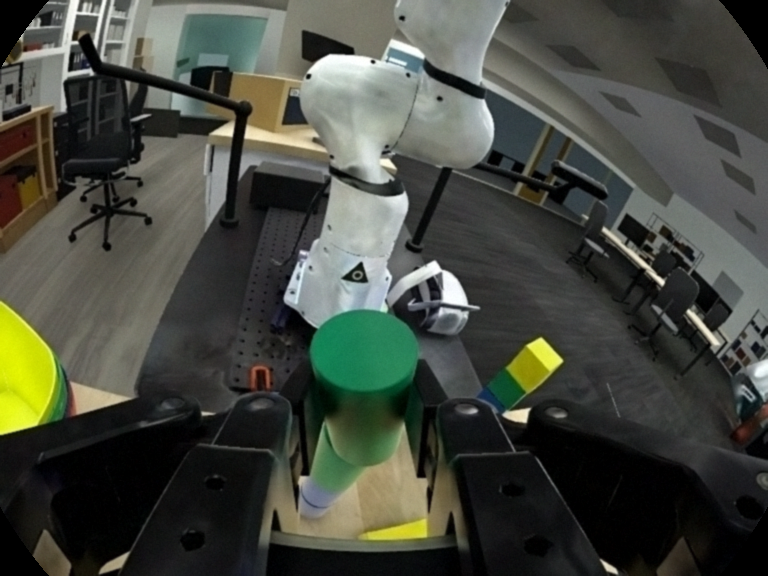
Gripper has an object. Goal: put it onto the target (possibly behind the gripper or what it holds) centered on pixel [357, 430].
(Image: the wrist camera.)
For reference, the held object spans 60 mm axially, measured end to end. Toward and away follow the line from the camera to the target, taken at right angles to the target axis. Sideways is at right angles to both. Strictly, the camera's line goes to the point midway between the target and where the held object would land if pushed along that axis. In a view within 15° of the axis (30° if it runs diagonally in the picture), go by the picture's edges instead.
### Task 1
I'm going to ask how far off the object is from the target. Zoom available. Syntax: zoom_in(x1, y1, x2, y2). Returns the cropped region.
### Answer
zoom_in(230, 290, 480, 540)
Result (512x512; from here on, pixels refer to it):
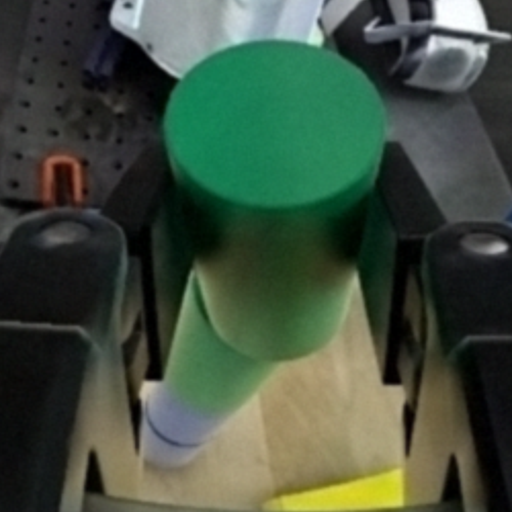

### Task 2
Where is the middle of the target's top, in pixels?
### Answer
(260,288)

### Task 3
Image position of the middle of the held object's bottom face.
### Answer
(276,296)

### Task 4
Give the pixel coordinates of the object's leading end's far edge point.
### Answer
(307,242)

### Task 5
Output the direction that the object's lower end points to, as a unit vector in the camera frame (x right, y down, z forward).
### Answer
[-0.04, 0.78, 0.62]

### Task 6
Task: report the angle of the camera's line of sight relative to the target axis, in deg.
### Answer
29 deg

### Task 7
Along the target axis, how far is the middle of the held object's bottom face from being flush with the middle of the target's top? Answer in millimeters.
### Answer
6 mm

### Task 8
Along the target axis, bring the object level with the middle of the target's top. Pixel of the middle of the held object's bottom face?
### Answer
(269,308)

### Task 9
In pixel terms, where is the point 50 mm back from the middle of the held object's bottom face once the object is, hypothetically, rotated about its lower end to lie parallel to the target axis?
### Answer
(367,156)

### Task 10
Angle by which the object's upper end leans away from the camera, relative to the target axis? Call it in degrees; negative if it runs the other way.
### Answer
-9

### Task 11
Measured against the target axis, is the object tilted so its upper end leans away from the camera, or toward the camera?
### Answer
toward

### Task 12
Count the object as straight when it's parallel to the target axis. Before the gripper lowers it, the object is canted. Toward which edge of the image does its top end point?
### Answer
Left

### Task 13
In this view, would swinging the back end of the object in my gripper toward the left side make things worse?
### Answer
Yes

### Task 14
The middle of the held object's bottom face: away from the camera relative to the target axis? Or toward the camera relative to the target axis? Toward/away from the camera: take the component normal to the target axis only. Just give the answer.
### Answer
toward

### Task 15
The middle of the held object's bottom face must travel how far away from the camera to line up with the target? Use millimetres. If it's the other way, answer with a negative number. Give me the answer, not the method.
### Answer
3
